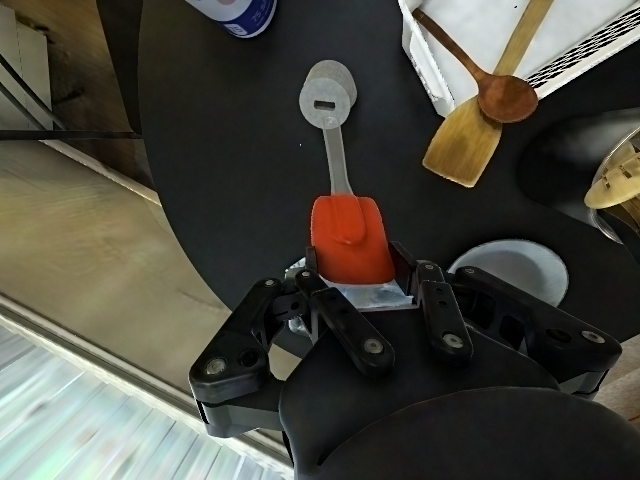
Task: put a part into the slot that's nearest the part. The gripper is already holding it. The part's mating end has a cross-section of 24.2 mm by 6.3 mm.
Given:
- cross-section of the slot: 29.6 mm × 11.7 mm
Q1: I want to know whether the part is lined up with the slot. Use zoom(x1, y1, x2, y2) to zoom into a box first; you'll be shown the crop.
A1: zoom(280, 90, 380, 190)
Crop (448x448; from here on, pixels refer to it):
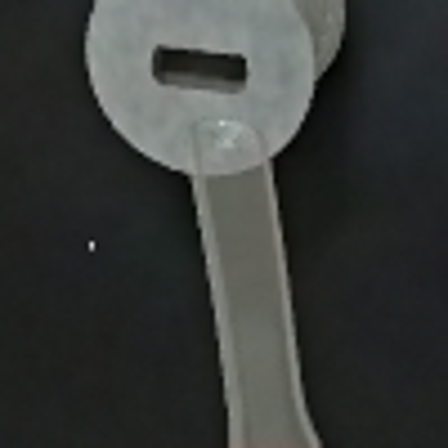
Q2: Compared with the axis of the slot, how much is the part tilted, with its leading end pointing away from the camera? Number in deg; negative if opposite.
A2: 14
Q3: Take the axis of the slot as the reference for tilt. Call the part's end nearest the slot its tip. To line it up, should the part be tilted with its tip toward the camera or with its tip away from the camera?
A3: Tilt it 14° with its tip toward the camera.
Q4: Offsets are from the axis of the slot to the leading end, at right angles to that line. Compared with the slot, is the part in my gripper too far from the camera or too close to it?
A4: It's too far from the camera.
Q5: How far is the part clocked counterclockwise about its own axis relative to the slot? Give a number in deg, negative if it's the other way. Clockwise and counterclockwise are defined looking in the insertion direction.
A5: -3
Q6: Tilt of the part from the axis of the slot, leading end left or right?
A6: Left
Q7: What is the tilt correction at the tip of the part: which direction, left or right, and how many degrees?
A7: Right, 11°
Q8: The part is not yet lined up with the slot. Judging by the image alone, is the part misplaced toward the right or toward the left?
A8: Toward the right
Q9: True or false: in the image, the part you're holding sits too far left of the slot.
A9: False
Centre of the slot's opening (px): (199, 70)
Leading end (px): (221, 124)
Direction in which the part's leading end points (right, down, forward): [-0.05, -0.76, 0.65]
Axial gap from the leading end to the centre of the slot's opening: 13.4 mm
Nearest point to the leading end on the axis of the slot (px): (190, 96)
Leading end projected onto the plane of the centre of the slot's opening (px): (229, 98)
